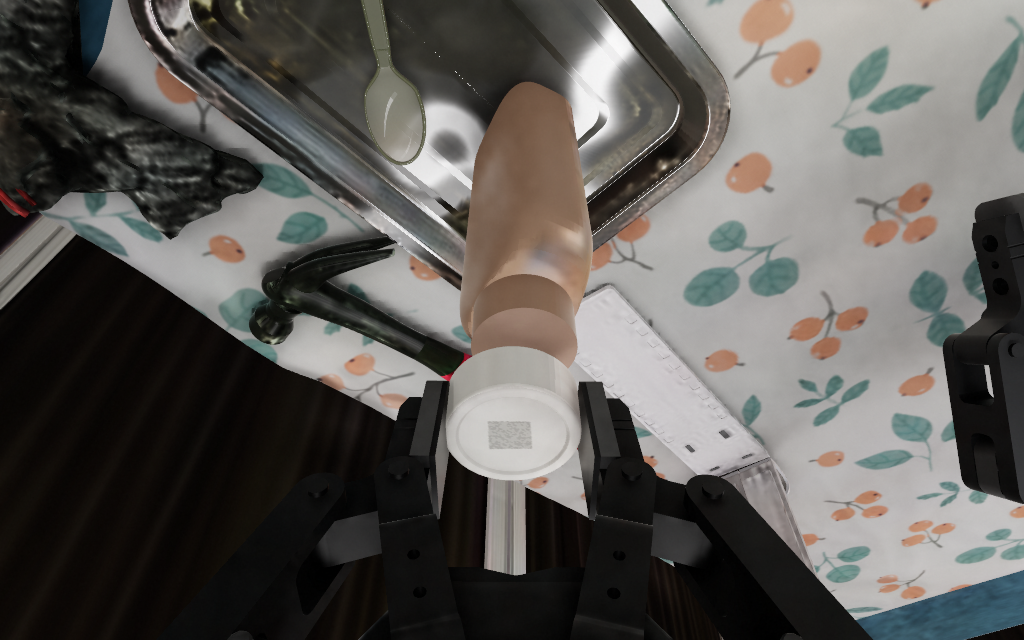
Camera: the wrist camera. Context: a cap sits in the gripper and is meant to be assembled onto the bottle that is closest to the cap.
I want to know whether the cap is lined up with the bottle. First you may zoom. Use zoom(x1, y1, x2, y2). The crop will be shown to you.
zoom(390, 230, 610, 450)
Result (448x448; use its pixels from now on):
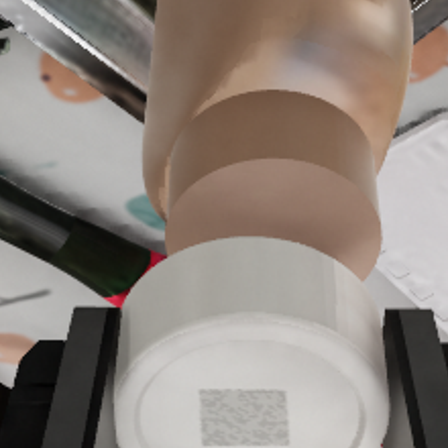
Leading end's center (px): (249, 337)
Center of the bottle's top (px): (273, 242)
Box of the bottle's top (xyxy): [164, 159, 381, 315]
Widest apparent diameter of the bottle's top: 217 px
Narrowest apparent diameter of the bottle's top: 156 px
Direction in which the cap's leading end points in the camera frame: [0.00, -0.60, 0.80]
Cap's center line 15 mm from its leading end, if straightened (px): (248, 414)
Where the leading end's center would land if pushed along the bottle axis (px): (249, 242)

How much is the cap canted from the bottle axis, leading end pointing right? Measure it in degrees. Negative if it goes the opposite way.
-1

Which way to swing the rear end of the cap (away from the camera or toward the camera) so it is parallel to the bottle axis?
Away
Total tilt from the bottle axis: 5°
